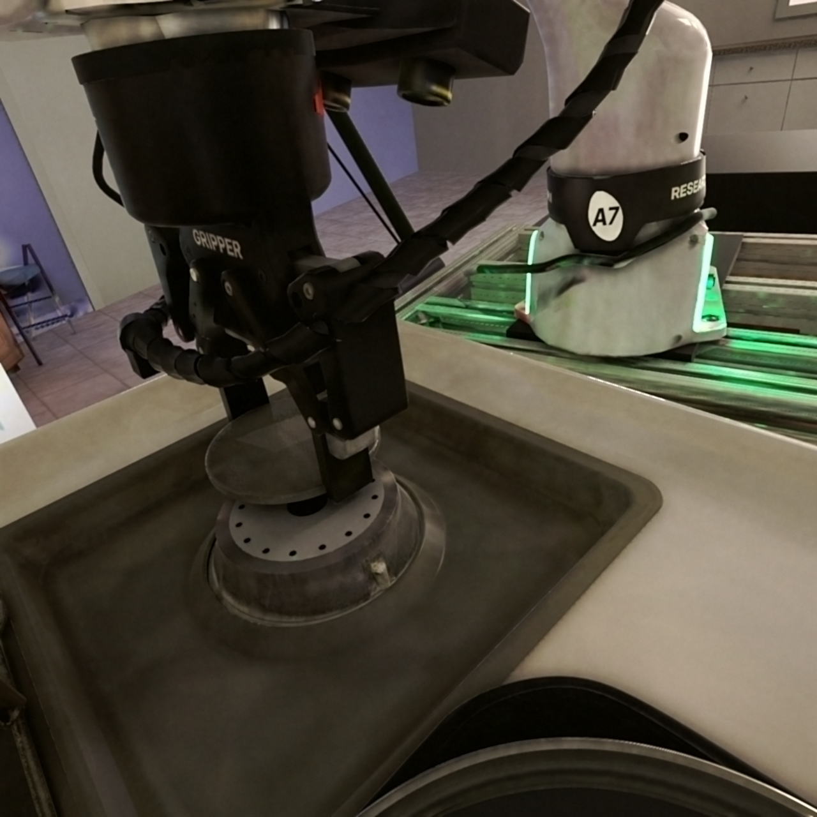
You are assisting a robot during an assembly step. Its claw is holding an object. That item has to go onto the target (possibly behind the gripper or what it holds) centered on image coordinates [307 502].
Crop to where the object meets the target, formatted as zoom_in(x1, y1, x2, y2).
zoom_in(170, 330, 450, 610)
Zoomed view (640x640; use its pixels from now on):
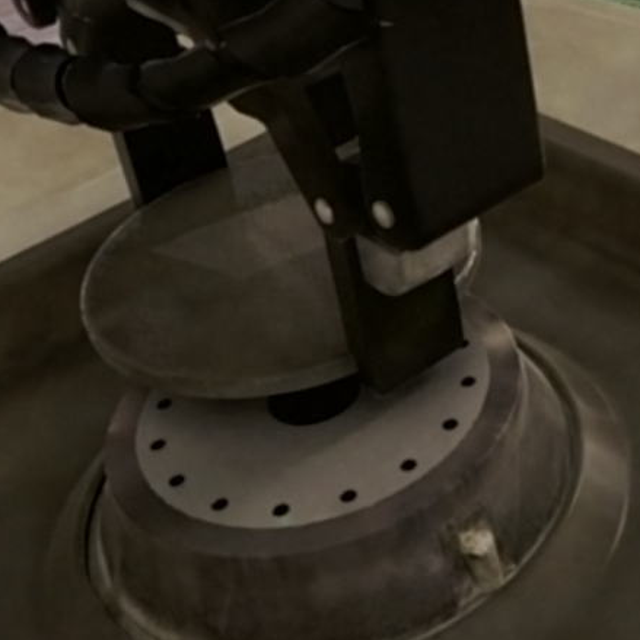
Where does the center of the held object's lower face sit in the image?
(287, 267)
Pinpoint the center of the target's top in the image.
(314, 393)
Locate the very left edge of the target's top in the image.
(134, 449)
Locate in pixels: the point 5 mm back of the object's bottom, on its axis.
(282, 247)
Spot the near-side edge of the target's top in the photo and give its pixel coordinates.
(348, 514)
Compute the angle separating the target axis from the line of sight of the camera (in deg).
52°
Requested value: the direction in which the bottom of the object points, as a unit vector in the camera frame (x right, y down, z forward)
[0.09, 0.84, 0.53]
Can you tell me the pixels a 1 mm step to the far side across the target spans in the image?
3.3
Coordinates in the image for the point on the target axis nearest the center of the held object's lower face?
(303, 357)
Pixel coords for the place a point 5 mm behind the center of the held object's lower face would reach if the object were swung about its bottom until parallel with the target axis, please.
(281, 247)
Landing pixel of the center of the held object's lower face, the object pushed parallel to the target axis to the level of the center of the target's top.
(296, 300)
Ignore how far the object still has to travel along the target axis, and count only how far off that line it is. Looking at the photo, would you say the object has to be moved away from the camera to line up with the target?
No
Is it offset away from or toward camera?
Away
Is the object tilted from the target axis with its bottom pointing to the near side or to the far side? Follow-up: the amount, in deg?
far side, 1°
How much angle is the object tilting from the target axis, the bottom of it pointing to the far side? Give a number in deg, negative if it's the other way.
1
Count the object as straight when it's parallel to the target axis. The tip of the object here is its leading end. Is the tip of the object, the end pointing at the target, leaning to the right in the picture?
No
